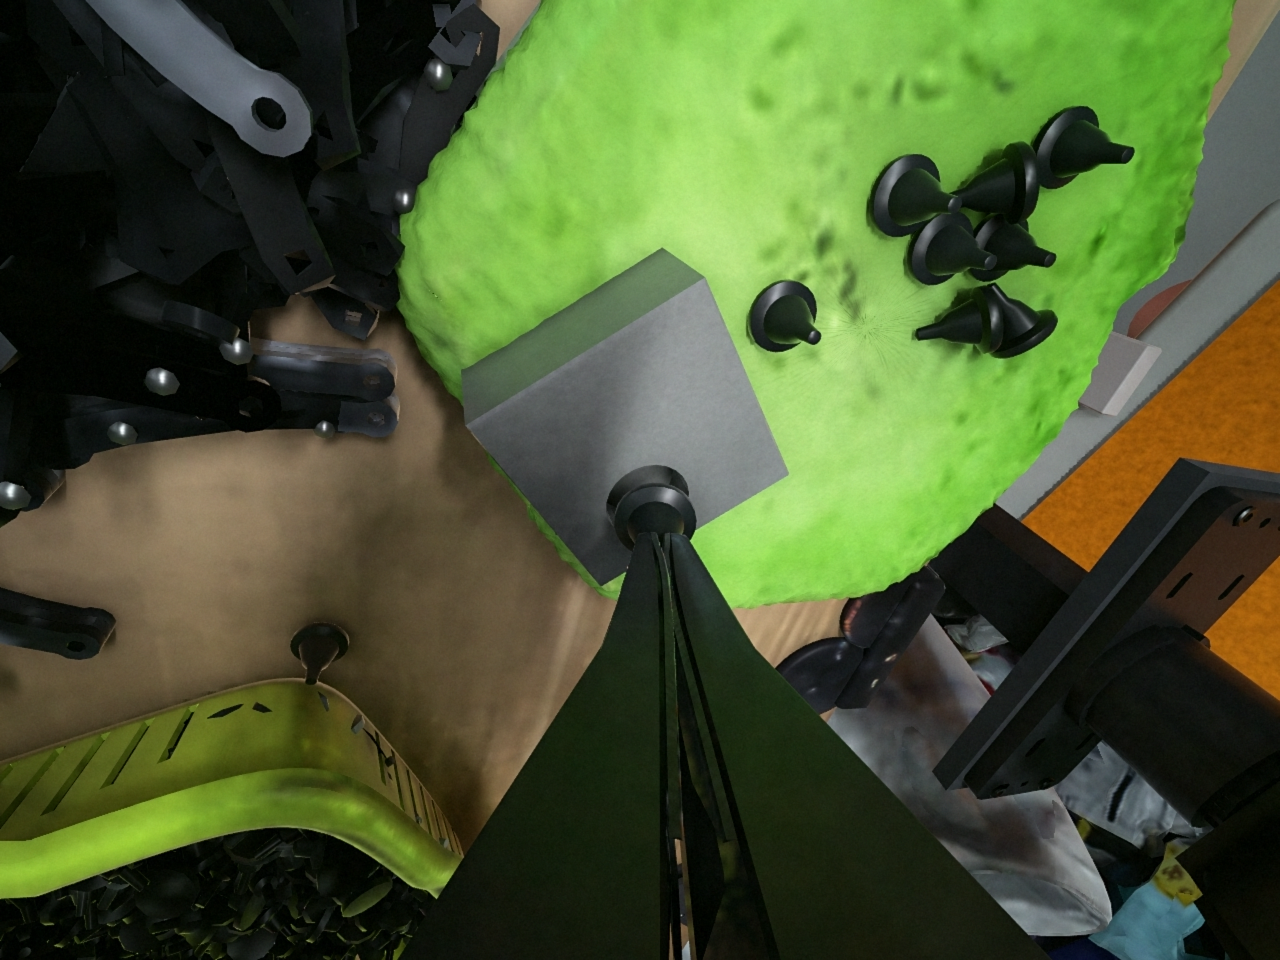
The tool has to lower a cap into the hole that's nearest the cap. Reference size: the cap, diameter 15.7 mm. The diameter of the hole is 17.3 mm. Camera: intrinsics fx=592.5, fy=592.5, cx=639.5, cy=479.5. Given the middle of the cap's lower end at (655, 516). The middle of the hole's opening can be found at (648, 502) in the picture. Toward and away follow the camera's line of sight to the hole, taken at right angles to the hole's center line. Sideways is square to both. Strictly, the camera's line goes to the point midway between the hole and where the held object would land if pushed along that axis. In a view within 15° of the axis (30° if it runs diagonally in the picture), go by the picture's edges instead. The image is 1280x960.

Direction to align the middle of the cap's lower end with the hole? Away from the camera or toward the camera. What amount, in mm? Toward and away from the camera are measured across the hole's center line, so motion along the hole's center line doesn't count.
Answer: toward, 0.2 mm
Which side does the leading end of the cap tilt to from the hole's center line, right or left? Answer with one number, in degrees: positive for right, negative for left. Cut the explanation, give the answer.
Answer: 12
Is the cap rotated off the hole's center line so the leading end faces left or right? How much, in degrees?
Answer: right, 12 degrees
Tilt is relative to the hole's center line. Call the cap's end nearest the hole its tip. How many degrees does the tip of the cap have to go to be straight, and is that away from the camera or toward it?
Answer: 12°, toward the camera
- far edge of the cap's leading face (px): (669, 547)
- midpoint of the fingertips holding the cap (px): (656, 563)
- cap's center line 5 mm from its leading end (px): (655, 529)
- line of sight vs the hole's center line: 39 degrees
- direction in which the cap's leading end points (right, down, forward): [0.00, -0.45, 0.89]
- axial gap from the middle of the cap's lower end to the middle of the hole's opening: 4.6 mm
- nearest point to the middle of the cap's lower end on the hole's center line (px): (654, 515)
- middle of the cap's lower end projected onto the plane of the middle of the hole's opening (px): (648, 502)
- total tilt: 17 degrees
